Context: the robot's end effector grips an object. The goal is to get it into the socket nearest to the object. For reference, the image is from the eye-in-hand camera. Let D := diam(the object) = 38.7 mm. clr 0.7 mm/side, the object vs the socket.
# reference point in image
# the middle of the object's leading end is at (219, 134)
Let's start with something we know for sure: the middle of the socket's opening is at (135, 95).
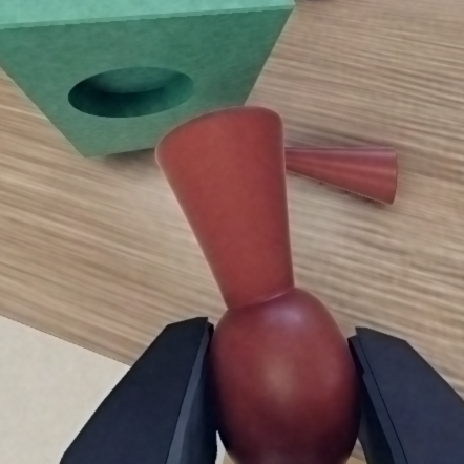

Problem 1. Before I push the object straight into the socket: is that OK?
Not yet. Swing the object's tail end 4° to the left and 6° away from the viewer, pivoting on its leading end. Move the object 24 mm to the left and 7 mm away from the viewer. Then push it straight in.
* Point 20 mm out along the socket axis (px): (139, 156)
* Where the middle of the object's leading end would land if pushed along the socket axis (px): (208, 77)
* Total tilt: 7°
